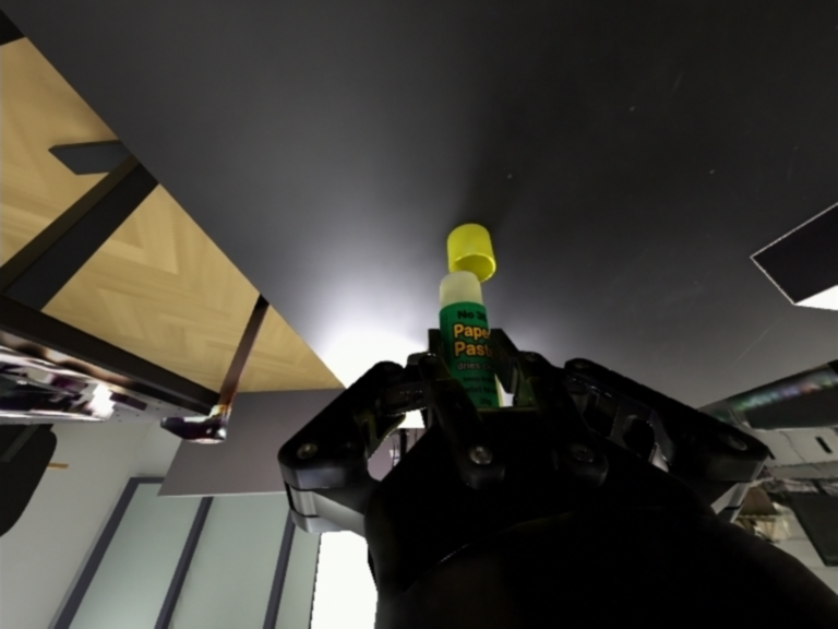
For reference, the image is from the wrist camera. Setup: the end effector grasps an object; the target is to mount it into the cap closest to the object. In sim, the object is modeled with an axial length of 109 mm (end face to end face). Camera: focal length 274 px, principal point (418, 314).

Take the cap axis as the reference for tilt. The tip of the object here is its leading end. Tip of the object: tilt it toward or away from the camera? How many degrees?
Away, 7°
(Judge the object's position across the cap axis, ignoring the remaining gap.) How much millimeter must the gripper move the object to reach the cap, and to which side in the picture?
10 mm to the right
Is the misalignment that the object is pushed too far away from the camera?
Yes
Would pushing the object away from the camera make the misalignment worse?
Yes
